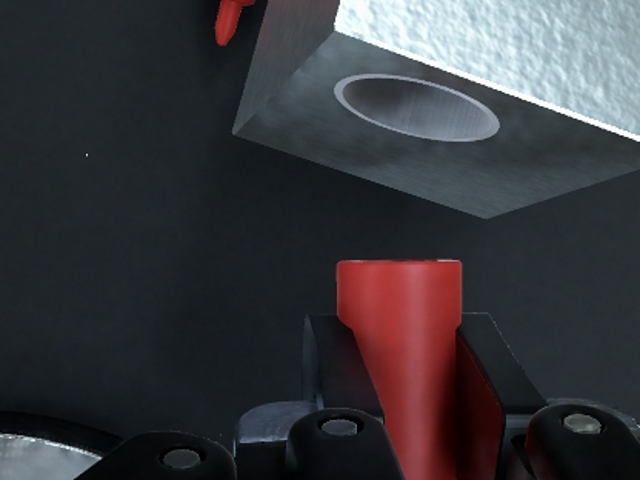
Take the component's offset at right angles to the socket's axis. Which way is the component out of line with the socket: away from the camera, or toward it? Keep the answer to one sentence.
It is out of line away from the camera.

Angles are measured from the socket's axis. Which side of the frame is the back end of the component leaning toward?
Right

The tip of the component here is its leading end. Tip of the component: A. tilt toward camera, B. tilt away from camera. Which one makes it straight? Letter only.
B

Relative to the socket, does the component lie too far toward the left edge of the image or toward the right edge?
It lies too far toward the right edge.
